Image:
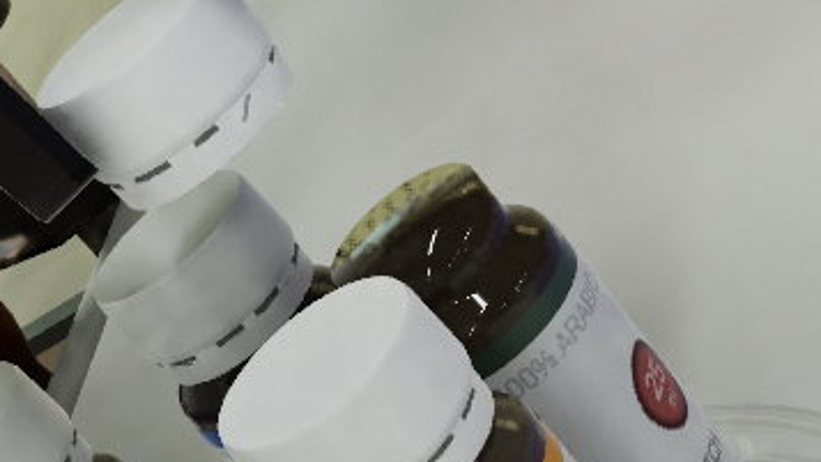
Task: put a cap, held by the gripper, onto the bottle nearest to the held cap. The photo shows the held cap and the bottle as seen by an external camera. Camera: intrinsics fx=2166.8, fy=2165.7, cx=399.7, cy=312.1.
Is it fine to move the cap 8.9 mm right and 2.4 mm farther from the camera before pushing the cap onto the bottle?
Yes. It's already straight, so go ahead.
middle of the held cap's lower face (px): (210, 137)
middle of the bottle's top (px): (402, 224)
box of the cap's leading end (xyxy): [128, 65, 295, 211]
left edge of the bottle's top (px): (332, 283)
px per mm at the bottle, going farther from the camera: 3.7
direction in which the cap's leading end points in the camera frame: [0.60, 0.71, 0.38]
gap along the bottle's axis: 20.7 mm
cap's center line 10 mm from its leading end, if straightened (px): (144, 60)
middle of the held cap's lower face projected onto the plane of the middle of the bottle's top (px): (340, 288)
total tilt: 1°
